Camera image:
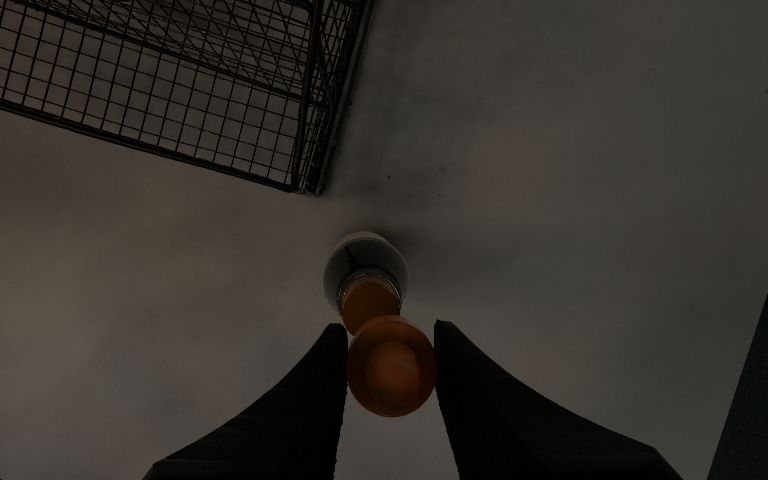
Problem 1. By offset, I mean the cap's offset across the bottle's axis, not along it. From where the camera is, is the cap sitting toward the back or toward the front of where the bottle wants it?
back
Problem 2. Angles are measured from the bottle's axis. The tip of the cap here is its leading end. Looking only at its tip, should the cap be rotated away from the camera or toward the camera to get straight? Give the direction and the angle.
Toward the camera, 15°
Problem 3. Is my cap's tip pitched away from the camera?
Yes.
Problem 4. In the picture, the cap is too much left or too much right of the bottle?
Too much right
